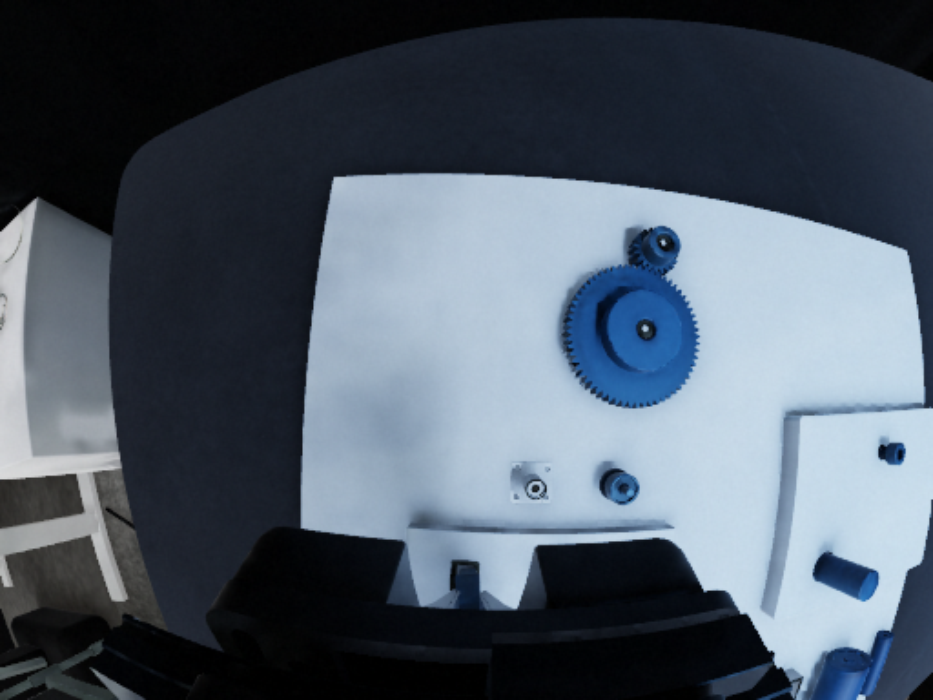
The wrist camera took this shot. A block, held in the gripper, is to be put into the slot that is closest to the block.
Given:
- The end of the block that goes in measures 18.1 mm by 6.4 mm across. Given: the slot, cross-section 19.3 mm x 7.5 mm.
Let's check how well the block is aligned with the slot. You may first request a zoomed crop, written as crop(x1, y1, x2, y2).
crop(370, 510, 560, 700)
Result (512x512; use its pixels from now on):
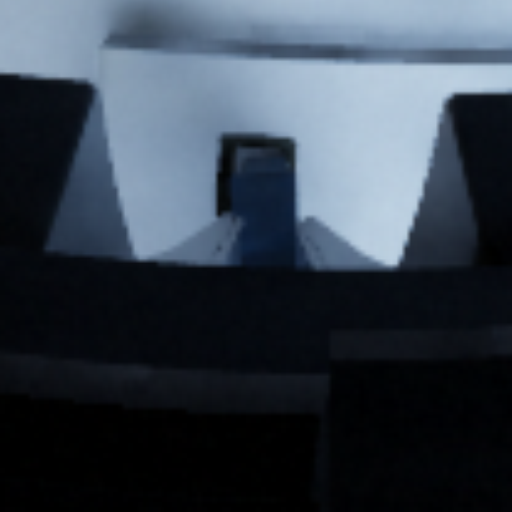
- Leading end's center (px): (269, 207)
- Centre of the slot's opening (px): (254, 203)
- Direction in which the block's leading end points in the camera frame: [0.02, 0.14, 0.99]
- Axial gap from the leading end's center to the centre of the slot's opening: 1 mm
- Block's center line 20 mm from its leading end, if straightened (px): (265, 264)
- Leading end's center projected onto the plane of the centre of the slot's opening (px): (269, 205)
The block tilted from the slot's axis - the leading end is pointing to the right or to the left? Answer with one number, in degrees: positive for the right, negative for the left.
-1
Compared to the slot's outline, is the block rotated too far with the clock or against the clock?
against
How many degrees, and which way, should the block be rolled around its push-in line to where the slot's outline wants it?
7° clockwise.
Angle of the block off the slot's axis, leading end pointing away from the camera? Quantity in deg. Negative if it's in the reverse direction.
0
